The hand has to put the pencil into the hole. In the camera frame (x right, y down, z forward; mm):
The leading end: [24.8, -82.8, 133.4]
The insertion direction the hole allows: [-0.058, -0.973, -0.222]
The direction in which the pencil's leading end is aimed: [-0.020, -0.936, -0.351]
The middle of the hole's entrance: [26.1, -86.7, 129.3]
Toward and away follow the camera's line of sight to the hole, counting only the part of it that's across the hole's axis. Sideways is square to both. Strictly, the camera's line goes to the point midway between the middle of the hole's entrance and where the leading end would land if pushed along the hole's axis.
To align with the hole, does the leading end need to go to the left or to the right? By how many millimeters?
2.2 mm right
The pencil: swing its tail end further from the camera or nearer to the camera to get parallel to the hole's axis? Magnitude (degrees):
7° nearer
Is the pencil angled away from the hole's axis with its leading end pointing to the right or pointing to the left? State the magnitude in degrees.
4° right
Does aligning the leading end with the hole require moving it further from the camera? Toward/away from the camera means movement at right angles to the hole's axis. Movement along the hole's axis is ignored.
no
